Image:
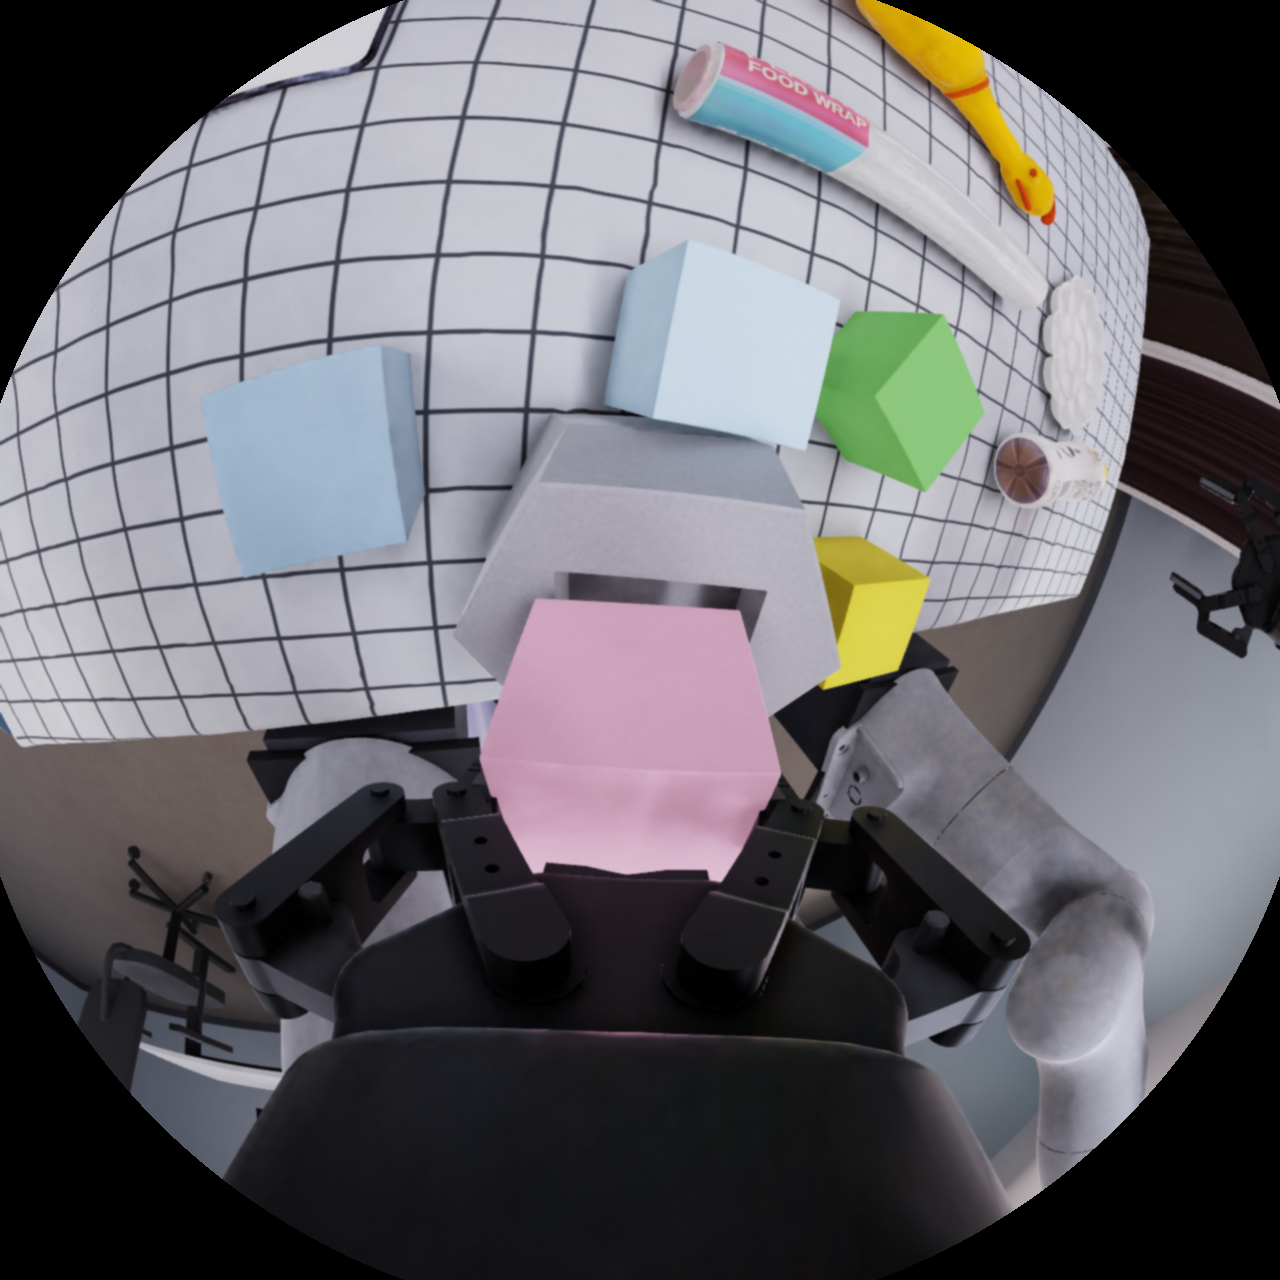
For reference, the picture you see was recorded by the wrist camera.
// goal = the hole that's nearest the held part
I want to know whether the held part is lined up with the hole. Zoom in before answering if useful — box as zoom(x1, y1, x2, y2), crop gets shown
zoom(450, 410, 920, 880)
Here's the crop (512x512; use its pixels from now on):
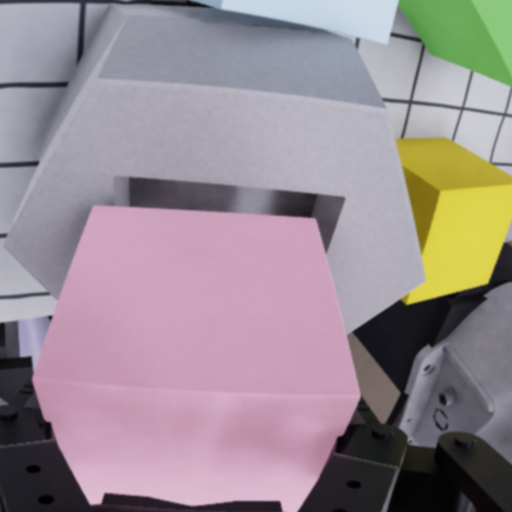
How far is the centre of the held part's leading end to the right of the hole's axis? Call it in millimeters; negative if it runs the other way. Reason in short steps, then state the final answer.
Leading end at (199, 295), hole at (219, 265)
Gap along the axis ≈ 10.0 mm
Pushed straight in, it lands at (200, 274)
Its miss has a component of 18.7 px left
Scale that way ≈ 2.79 px/mm
Offset = 18.7 / 2.79 = 6.7 mm
Answer: -6.7
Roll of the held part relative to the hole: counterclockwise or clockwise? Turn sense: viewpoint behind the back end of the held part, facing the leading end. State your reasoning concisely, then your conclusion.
Across its leading end, its midline runs from (100, 289) to (298, 300)
Matched to the hole, that would run from (100, 287) to (297, 303)
So it's rolled about 2° counterclockwise
Answer: counterclockwise
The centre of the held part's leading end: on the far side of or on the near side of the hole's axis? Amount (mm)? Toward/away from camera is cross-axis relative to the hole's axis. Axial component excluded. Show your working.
Leading end at (199, 295), hole at (219, 265)
Gap along the axis ≈ 10.0 mm
Pushed straight in, it lands at (200, 274)
Its miss has a component of 9.2 px to the far side
Scale that way ≈ 1.87 px/mm
Offset = 9.2 / 1.87 = 4.9 mm
Answer: far side, 4.9 mm
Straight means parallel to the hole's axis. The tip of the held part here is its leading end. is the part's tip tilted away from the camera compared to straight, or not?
yes
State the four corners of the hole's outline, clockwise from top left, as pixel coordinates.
(113, 175), (346, 197), (297, 331), (121, 318)
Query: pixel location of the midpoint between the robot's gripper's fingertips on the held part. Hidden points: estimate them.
(194, 397)
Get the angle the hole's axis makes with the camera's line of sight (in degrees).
48 degrees
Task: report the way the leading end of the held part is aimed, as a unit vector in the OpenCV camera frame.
[0.02, -0.60, 0.80]
